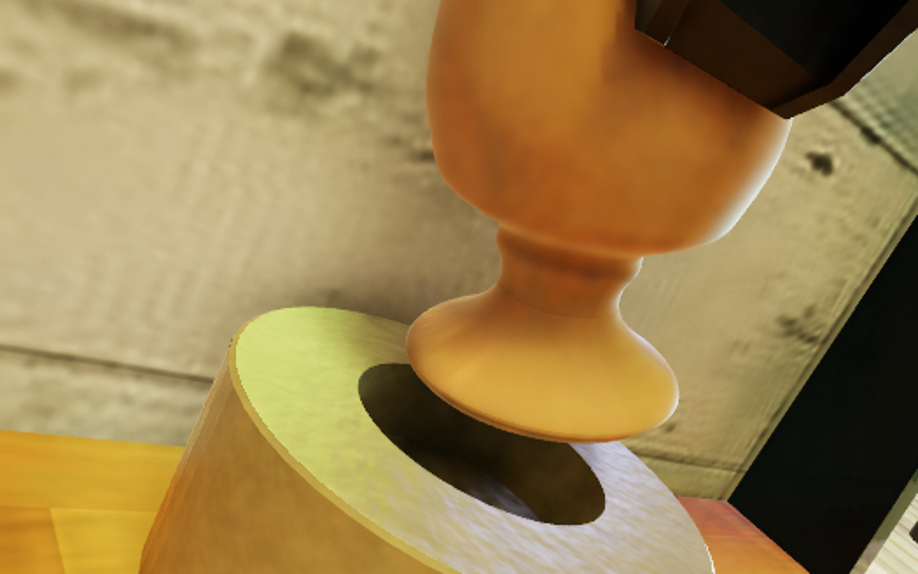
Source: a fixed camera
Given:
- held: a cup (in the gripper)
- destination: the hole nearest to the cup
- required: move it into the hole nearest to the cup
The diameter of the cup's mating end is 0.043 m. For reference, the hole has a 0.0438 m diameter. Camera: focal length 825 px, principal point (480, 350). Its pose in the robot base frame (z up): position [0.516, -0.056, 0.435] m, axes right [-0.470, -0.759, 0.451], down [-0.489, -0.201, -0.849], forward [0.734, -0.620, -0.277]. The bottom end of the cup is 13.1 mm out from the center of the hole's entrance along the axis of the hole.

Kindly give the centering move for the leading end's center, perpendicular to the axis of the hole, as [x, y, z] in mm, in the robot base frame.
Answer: [0.5, 3.2, 0.0]

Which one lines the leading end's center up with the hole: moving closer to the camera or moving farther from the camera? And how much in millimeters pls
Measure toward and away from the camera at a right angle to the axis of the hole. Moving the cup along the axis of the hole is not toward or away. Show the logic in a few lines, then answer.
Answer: Leading end at (539, 372), hole at (484, 436)
Gap along the axis ≈ 13.1 mm
Pushed straight in, it lands at (501, 441)
Its miss has a component of 4.3 px farther from the camera
Scale that way ≈ 2.25 px/mm
Offset = 4.3 / 2.25 = 1.9 mm
So: 1.9 mm closer

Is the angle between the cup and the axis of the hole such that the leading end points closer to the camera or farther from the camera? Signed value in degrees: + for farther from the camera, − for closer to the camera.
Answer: 12

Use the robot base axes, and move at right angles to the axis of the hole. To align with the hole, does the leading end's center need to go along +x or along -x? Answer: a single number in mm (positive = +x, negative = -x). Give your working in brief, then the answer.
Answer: Move right ≈ -2.7 mm, along [-0.70, -0.72, 0.00]
Move farther from the camera ≈ -1.9 mm, along [0.72, -0.70, 0.00]
x: -2.7 × -0.7 + -1.9 × 0.72 = 0.5 mm
So: 0.5

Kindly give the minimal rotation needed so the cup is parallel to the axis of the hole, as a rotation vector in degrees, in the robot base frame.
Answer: [18, -2, 0]
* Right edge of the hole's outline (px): (605, 504)
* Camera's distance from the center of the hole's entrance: 13.2 cm
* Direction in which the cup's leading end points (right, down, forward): [-0.18, 0.88, 0.43]
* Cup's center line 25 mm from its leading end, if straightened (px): (618, 231)
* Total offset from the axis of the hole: 3.3 mm
